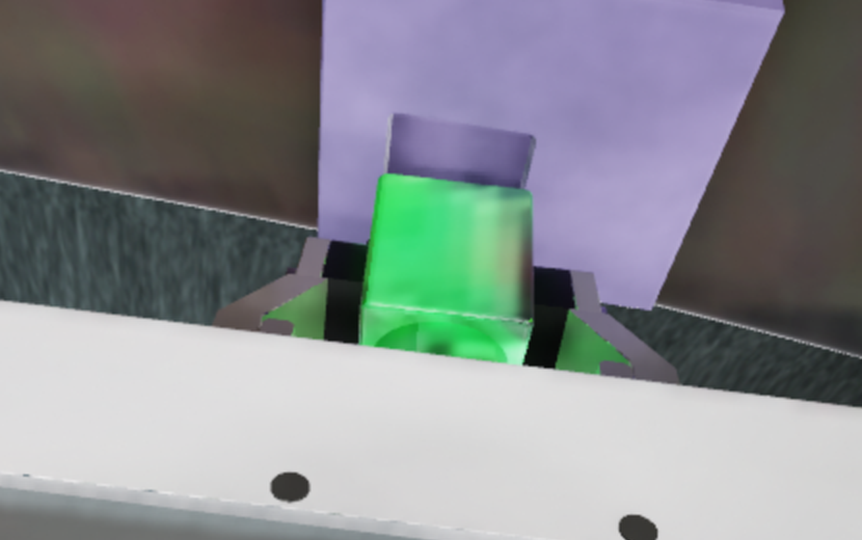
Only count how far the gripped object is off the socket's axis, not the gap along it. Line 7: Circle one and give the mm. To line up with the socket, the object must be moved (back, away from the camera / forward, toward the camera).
Back, away from the camera, 4 mm

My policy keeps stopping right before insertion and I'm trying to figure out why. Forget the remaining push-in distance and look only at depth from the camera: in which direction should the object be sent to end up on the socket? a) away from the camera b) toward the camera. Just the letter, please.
a

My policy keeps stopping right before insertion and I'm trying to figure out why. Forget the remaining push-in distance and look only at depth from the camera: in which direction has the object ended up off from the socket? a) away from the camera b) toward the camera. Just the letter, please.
b

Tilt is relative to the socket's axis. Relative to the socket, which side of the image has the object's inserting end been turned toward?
Left
